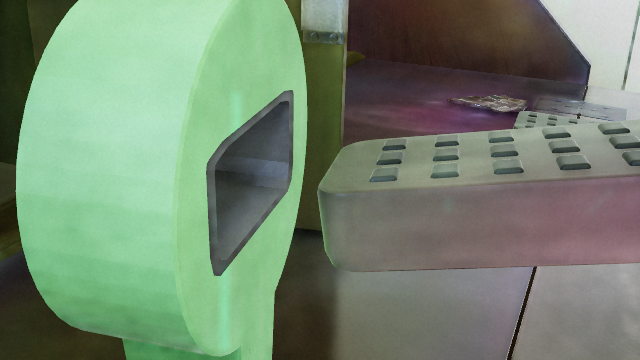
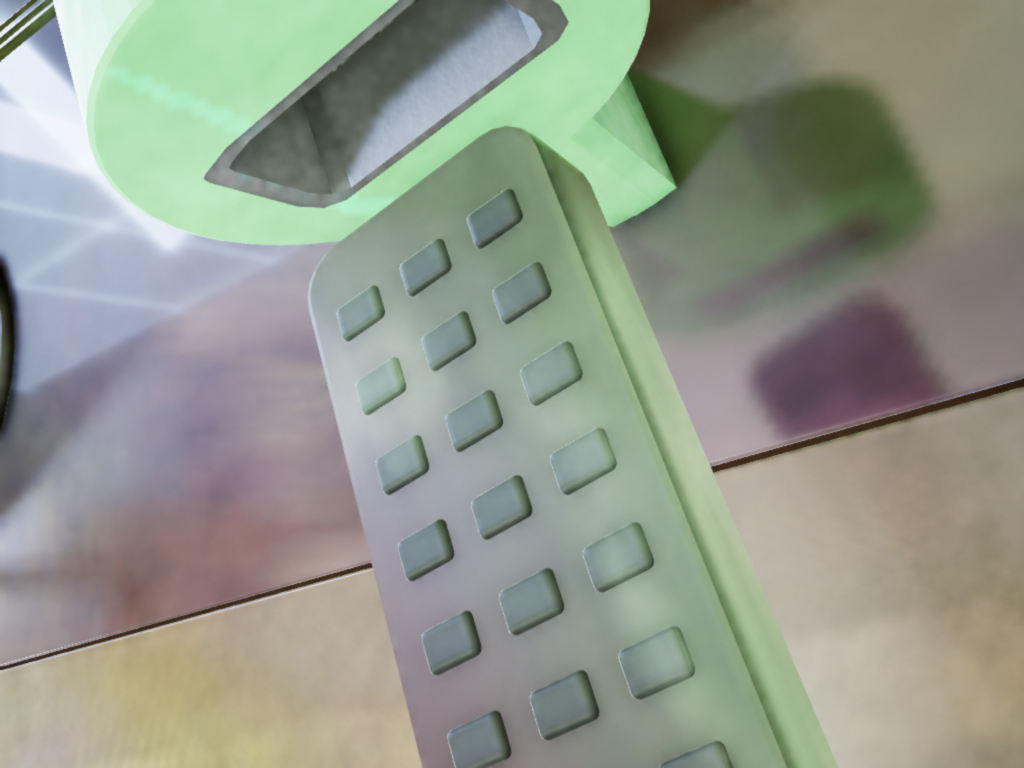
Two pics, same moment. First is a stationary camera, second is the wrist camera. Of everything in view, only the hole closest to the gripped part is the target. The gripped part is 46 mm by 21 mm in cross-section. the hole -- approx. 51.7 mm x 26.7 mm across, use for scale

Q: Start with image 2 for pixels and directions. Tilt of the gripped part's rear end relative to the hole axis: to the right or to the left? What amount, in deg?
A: Left, 1°

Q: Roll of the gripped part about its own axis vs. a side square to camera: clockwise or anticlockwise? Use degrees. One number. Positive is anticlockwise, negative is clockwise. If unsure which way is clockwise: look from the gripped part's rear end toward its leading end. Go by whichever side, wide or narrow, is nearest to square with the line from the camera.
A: 28

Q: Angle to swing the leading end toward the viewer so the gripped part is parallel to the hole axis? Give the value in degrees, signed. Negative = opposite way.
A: 11

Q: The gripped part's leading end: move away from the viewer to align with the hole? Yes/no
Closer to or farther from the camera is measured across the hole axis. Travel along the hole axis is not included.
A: No

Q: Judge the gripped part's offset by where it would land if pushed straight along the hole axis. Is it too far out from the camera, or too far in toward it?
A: Too far out from the camera, 4.1 mm.

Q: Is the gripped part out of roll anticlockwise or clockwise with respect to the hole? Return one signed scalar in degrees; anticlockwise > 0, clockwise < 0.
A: -4

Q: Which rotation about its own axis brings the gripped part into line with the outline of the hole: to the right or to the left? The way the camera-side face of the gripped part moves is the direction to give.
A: Left
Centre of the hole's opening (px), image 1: (257, 172)
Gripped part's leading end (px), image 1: (333, 200)
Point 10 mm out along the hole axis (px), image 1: (295, 177)
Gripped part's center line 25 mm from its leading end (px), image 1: (436, 194)
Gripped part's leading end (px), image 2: (439, 213)
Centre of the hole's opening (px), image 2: (385, 100)
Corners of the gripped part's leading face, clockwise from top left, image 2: (310, 259), (501, 114), (568, 166), (386, 295)
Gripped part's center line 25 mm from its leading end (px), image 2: (482, 342)
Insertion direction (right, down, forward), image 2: [-0.32, -0.90, 0.29]
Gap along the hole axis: 19.9 mm
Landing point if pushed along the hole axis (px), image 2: (402, 109)
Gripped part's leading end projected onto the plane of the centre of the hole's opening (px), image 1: (257, 190)

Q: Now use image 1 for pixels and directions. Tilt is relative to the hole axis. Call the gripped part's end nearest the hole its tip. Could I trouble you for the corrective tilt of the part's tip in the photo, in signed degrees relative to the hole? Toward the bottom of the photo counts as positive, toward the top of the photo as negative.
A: -11°

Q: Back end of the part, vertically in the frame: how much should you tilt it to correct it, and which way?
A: 11°, down
